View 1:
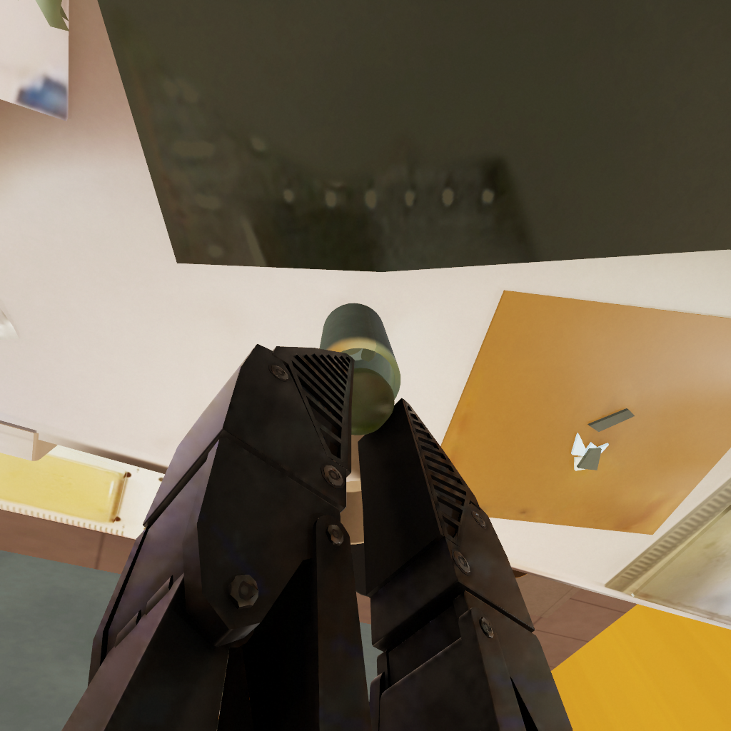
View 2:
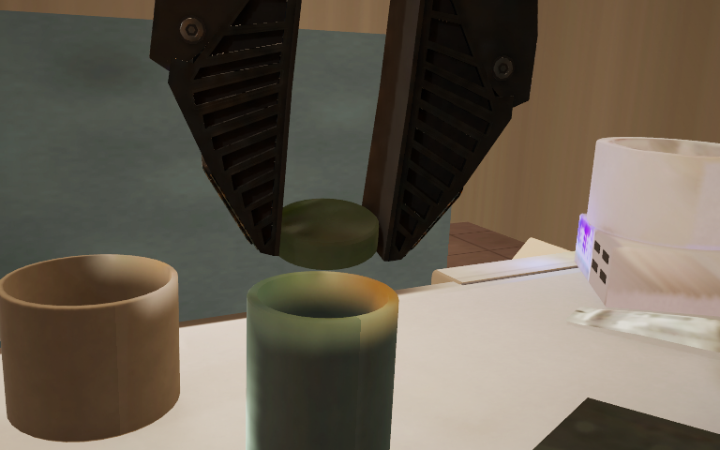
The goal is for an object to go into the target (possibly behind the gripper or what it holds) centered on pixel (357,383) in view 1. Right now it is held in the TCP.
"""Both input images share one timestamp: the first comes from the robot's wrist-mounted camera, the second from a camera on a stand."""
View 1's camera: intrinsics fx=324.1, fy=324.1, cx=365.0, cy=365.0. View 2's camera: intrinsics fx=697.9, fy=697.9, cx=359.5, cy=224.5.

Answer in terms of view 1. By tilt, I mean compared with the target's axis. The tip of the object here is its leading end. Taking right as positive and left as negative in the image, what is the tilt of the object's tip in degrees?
-10°
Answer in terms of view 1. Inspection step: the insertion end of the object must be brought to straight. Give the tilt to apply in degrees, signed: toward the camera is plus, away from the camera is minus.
7°
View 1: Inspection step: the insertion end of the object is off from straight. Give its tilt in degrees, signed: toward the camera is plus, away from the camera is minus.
-7°
